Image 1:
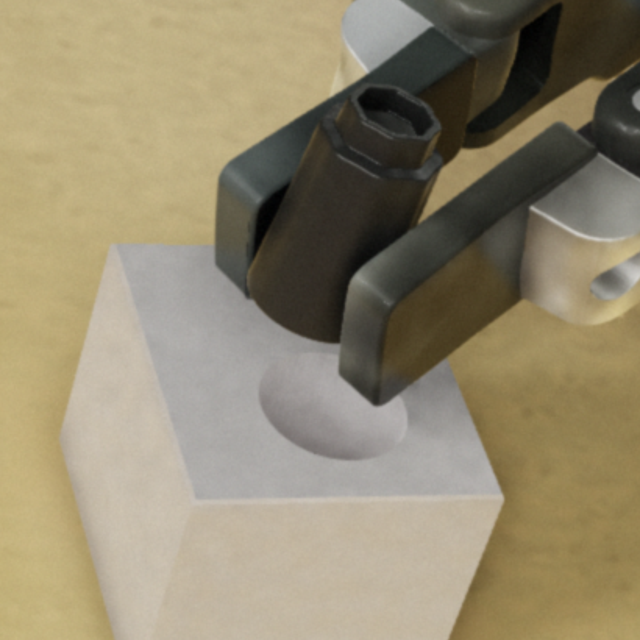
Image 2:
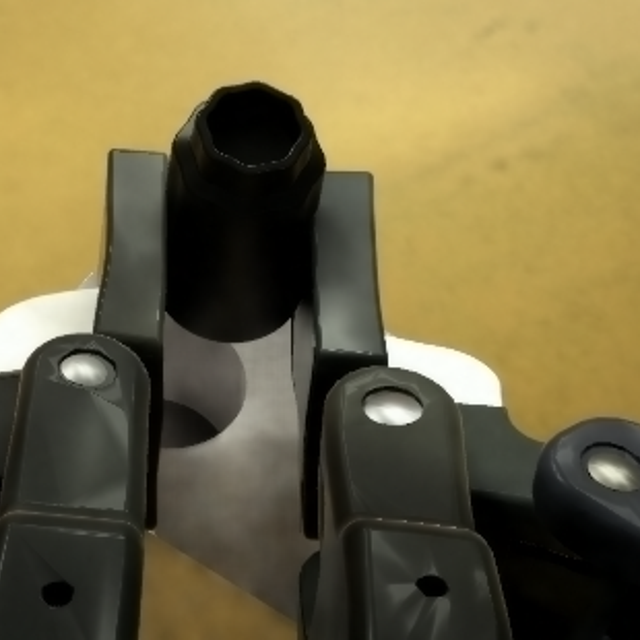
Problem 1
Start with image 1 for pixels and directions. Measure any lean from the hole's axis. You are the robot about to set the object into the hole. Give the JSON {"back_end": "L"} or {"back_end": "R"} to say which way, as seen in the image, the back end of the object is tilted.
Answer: {"back_end": "R"}
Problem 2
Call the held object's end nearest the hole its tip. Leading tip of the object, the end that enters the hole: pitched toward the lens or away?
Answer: Toward the lens
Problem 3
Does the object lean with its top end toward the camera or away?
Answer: away
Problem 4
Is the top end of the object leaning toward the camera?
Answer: No
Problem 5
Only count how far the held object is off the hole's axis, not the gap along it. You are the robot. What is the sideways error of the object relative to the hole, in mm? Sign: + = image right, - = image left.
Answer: -6.8 mm
